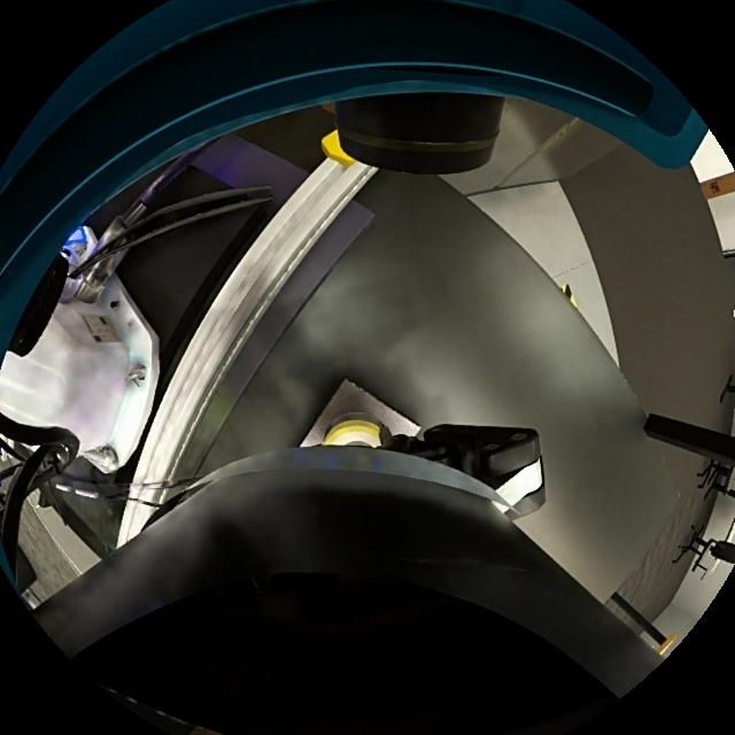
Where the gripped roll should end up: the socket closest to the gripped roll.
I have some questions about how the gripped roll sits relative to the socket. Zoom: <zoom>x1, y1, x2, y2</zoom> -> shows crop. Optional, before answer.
<zoom>300, 390, 430, 520</zoom>
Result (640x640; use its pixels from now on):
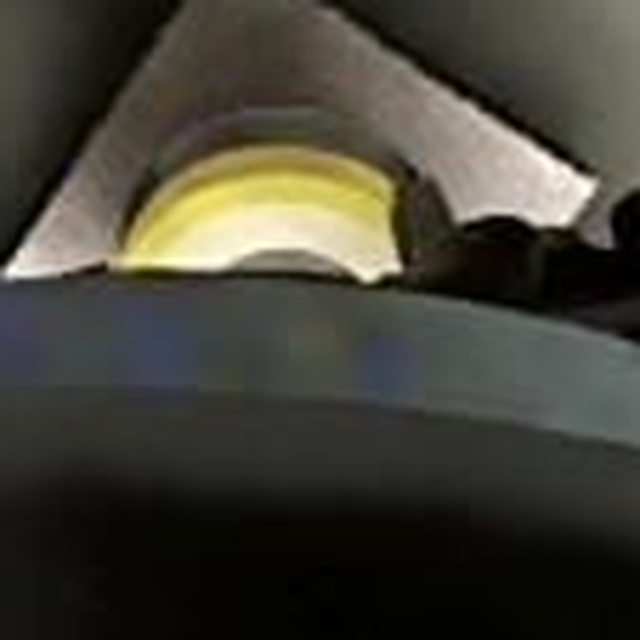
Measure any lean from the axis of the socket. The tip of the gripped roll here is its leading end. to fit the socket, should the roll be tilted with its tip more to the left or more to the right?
left
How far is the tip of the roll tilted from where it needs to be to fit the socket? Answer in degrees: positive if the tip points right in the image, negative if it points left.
+5°
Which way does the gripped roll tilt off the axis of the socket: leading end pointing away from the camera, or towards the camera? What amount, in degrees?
2° away
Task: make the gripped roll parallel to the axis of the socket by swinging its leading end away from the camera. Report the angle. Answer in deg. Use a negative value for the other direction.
-2
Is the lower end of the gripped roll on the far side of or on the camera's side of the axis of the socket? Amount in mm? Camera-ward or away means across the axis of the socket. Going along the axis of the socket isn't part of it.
0 mm
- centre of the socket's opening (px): (281, 248)
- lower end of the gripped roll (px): (286, 289)
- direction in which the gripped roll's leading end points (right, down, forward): [-0.01, -0.07, 1.00]
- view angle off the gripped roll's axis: 20°
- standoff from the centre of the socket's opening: 15 mm
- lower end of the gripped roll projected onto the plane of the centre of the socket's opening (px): (279, 250)
